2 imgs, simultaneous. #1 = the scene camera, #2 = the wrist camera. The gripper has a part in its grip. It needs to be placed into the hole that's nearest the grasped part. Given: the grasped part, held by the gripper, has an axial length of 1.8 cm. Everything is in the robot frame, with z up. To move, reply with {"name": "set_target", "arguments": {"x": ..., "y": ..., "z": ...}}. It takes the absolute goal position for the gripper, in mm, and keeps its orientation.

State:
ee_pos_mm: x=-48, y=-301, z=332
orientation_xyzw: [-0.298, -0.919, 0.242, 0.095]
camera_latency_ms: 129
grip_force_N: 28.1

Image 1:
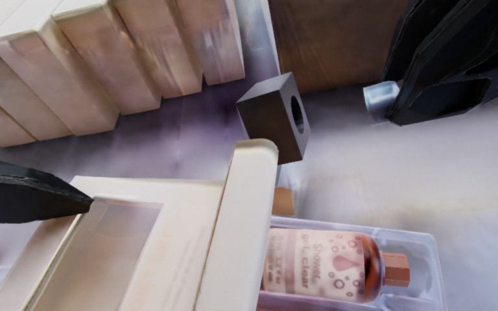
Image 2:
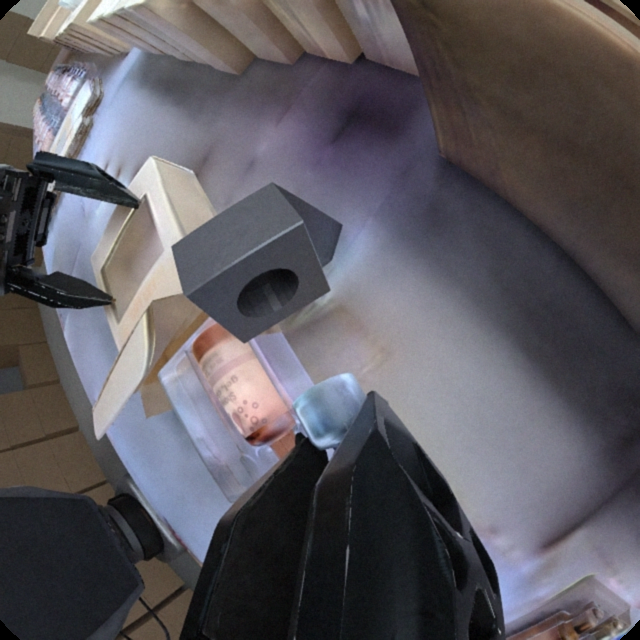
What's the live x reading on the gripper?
-48
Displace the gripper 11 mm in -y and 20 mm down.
{"name": "set_target", "arguments": {"x": -48, "y": -312, "z": 312}}
